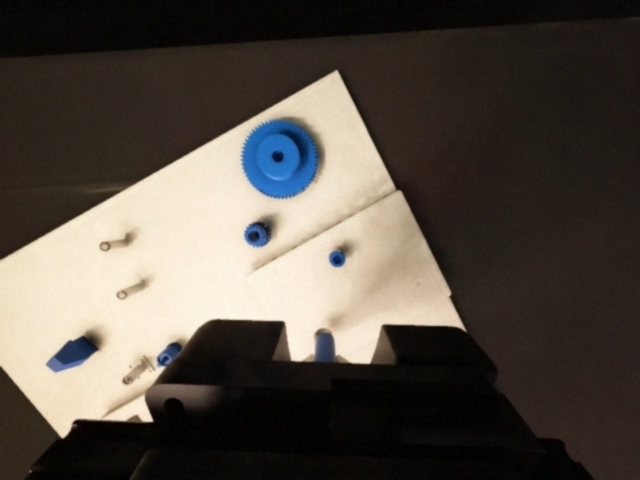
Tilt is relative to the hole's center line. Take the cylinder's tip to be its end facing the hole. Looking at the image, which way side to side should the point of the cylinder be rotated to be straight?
Left
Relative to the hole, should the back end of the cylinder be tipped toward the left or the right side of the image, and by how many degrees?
Toward the right side, 4.4 degrees
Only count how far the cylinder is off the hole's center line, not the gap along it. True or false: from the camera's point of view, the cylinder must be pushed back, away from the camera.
True
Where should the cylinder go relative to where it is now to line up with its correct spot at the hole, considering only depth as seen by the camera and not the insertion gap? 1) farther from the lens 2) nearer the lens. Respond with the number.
1
